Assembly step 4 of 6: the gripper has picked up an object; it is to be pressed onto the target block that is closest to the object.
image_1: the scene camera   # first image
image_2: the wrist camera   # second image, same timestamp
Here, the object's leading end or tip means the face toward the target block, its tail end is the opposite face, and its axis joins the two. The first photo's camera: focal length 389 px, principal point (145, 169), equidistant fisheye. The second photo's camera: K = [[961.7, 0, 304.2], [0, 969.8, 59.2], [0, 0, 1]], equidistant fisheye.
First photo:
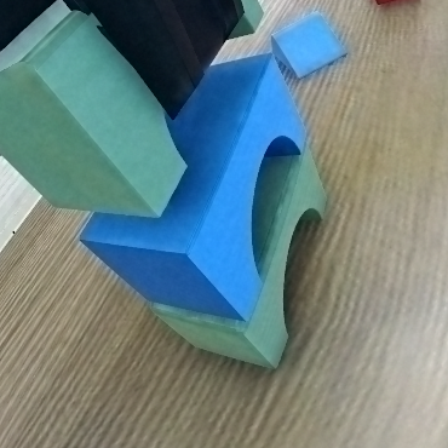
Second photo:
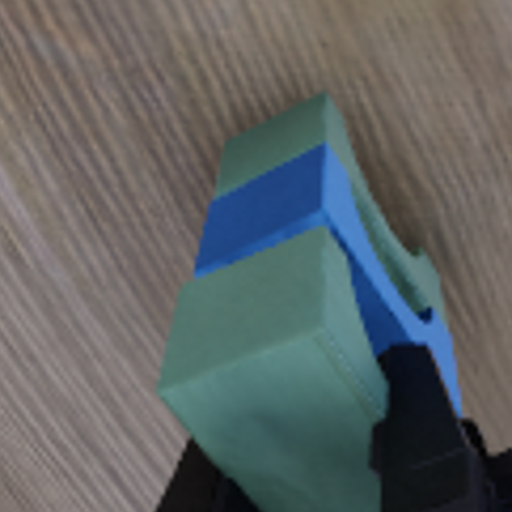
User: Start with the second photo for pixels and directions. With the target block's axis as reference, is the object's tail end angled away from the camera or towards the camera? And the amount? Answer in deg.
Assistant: away, 1 deg

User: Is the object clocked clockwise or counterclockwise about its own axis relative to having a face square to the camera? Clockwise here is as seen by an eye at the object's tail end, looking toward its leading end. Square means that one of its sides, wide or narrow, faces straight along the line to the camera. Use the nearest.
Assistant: counterclockwise

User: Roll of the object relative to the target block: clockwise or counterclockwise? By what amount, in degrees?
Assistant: clockwise, 2 deg

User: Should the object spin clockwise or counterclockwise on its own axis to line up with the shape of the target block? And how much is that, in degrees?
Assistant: counterclockwise, 2 deg

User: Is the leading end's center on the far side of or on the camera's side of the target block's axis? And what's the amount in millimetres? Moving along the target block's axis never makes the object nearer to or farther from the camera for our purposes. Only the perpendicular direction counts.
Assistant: camera's side, 2.1 mm

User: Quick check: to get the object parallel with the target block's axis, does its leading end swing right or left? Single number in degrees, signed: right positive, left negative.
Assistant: 0

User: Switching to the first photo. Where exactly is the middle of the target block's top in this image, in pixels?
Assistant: (183, 135)

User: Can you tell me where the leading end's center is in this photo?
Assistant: (170, 100)

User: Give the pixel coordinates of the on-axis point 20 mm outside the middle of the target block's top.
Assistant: (135, 64)

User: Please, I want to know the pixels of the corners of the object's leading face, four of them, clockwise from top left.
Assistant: (174, 39), (266, 13), (161, 219), (54, 209)

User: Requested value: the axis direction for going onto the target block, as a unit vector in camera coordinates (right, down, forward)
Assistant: [0.53, 0.67, 0.52]

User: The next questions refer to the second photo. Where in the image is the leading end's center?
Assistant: (330, 371)

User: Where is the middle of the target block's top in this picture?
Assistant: (334, 352)

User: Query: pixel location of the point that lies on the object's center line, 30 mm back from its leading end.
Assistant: (328, 485)

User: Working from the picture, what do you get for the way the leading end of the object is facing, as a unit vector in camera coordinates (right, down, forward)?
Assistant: [0.04, -0.37, 0.93]

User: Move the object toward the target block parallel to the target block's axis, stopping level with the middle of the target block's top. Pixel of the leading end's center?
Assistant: (331, 344)

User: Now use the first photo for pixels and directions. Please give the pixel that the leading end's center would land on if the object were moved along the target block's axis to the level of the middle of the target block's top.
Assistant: (189, 128)

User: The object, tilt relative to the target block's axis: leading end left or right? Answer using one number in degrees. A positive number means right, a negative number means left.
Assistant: 1

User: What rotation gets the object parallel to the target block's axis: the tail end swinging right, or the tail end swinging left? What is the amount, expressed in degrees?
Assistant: right, 1 deg
